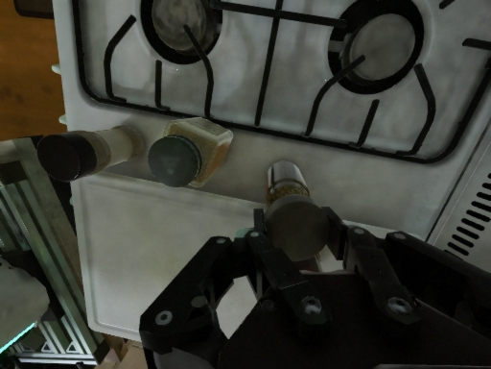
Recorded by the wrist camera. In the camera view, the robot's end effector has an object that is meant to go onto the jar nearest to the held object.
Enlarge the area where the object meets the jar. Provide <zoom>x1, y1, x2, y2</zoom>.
<zoom>220, 140, 360, 280</zoom>
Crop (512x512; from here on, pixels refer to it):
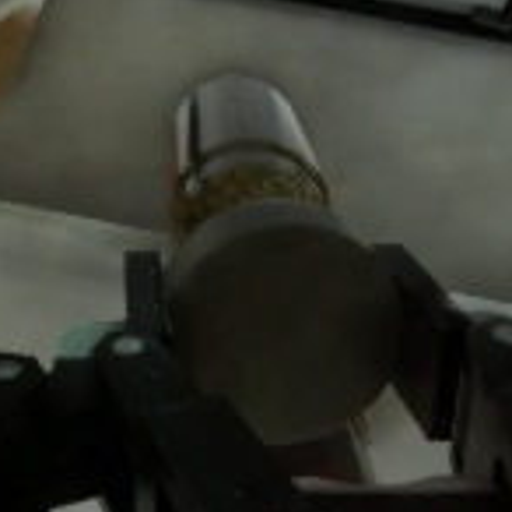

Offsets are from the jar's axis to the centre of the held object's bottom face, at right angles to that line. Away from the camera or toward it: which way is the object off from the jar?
toward

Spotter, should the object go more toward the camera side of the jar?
No

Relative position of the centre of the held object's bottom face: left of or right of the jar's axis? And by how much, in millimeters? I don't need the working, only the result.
1.0 mm right
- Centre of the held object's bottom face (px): [268, 306]
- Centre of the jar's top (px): [251, 235]
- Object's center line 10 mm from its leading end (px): [280, 330]
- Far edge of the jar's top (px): [264, 304]
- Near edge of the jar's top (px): [237, 163]
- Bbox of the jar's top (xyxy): [173, 162, 331, 305]
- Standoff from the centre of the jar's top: 44.0 mm
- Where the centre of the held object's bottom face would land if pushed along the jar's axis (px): [252, 218]
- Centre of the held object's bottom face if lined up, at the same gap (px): [267, 327]
